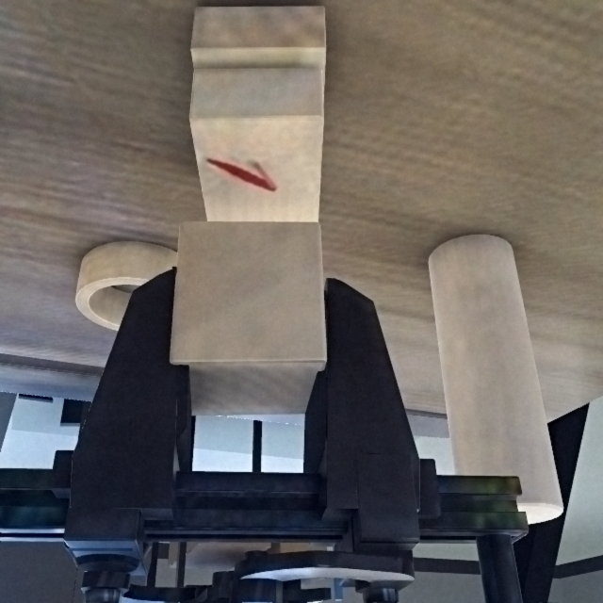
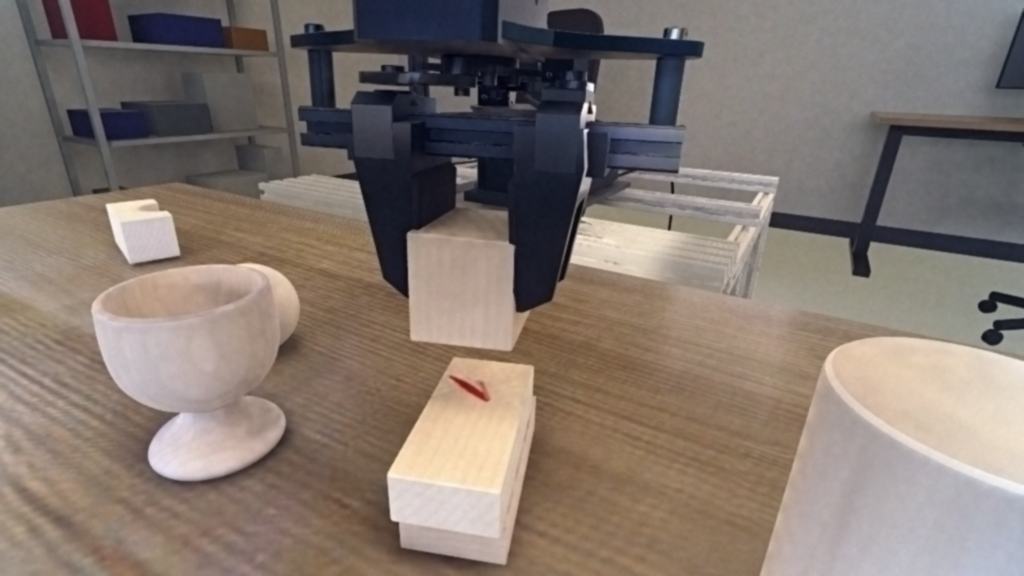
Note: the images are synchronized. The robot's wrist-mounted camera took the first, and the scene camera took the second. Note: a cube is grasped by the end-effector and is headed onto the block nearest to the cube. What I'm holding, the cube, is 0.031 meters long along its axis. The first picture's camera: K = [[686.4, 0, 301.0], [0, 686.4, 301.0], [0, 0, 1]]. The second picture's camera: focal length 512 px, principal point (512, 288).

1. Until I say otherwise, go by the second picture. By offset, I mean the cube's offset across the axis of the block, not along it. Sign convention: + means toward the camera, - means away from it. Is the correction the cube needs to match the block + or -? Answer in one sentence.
The correction is +.

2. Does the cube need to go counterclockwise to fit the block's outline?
Yes

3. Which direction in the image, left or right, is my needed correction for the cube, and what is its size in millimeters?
Left, 0.8 mm

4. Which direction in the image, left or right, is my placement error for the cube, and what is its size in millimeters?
Right, 0.8 mm

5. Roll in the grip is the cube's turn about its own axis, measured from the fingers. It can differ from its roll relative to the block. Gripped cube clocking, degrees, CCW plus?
+2.7°

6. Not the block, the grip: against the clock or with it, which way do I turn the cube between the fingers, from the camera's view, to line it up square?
with

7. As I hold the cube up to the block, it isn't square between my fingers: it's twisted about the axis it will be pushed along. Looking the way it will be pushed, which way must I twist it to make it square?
Clockwise
